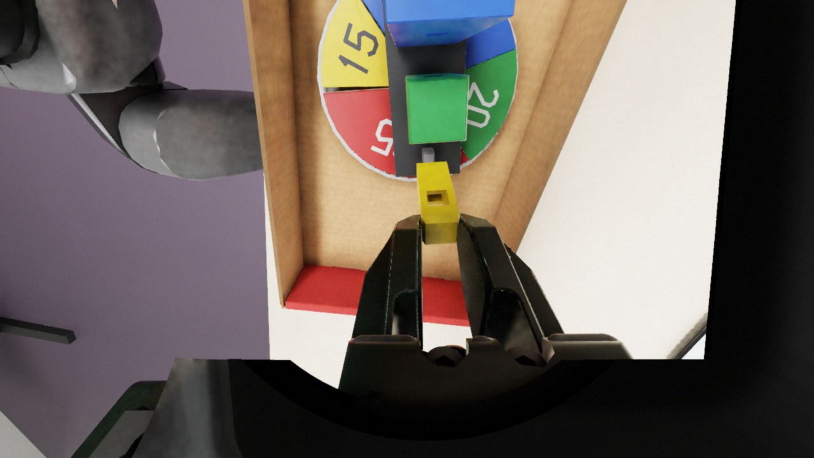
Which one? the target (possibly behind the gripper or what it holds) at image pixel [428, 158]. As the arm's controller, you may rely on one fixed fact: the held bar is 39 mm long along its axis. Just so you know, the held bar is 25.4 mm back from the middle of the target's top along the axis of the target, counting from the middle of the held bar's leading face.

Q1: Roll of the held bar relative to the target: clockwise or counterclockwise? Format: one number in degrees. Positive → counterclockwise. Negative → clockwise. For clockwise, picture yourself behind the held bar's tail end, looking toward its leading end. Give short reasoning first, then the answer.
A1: Across its leading end, its midline runs from (416, 175) to (446, 173)
Matched to the target, that would run from (416, 175) to (446, 173)
So it's rolled about 0°
Answer: 0
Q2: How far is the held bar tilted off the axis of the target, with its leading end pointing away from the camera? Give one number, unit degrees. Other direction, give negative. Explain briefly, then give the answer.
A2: If it were straight, the held bar would be seen about 20° from end-on
It's seen about 35° from end-on
Its tail end leans 35 - 20 = 15° away from the camera, so its leading end points toward the camera
Answer: -15
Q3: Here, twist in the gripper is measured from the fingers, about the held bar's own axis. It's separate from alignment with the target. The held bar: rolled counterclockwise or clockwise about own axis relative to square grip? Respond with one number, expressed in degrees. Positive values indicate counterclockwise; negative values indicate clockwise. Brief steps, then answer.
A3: Across its leading end, its midline runs from (416, 175) to (446, 173)
Square in the fingers, that would run from (416, 175) to (446, 173)
So it's rolled about 0°
Answer: 0
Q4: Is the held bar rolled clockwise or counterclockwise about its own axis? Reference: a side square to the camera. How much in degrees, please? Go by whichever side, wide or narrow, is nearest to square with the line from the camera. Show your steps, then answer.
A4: Across its leading end, its midline runs from (416, 175) to (446, 173)
Square to the camera, that would run from (416, 177) to (445, 172)
So it's rolled about 8° clockwise
Answer: clockwise, 8 deg
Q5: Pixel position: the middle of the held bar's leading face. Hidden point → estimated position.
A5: (431, 174)
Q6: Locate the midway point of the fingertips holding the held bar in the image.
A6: (437, 218)
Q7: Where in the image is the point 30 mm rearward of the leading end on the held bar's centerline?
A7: (438, 218)
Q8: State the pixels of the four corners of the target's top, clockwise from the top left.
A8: (423, 153), (434, 153), (434, 163), (423, 164)
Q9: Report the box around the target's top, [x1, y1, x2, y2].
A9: [423, 153, 434, 164]
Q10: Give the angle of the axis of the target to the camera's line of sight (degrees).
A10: 17 deg
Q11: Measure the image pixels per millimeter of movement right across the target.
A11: 1.8
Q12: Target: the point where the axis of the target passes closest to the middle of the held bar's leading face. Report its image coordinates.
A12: (433, 174)
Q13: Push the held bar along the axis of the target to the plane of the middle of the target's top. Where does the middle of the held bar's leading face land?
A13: (427, 159)
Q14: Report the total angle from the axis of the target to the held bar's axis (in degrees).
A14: 15 deg
